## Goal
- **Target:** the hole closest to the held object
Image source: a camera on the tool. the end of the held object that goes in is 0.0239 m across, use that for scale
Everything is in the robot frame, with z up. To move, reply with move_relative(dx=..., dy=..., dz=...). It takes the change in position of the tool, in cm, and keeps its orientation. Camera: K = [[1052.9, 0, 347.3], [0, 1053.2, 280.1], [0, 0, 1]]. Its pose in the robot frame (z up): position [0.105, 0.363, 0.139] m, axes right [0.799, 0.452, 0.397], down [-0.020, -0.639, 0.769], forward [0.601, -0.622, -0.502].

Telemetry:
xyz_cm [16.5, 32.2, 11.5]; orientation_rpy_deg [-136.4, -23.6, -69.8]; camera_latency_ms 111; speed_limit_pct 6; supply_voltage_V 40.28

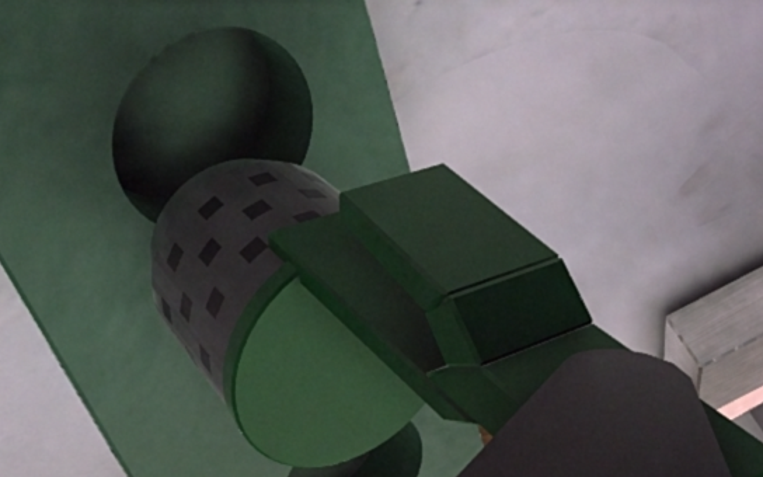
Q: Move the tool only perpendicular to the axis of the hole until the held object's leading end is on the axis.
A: move_relative(dx=0.1, dy=0.8, dz=-0.4)
